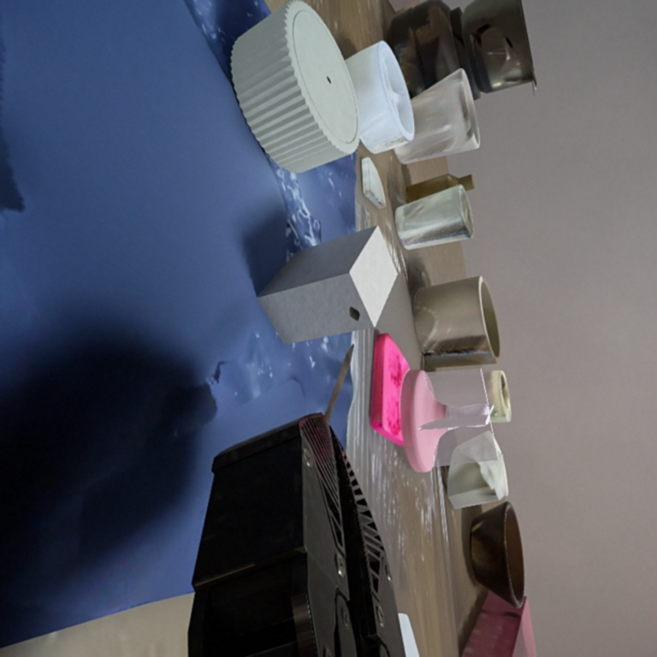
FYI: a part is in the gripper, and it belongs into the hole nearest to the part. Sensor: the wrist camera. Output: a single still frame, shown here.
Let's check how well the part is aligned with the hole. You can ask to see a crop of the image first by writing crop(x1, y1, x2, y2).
crop(300, 280, 400, 380)
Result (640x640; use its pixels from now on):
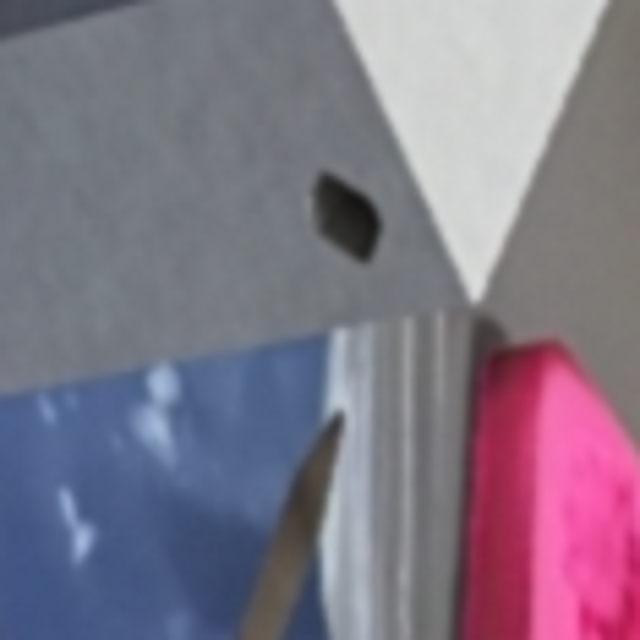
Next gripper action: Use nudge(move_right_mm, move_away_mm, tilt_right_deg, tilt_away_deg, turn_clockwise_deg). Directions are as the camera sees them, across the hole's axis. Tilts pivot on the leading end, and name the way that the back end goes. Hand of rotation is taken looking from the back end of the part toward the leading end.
nudge(-6.3, -3.6, -3, 0, 0)
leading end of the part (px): [341, 413]
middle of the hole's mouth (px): [345, 218]
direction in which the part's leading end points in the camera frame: [0.27, -0.60, 0.76]
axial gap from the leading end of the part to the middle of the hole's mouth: 0.0170 m
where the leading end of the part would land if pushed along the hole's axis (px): [400, 285]
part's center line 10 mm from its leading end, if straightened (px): [302, 495]
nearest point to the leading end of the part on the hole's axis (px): [281, 342]
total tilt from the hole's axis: 3 deg
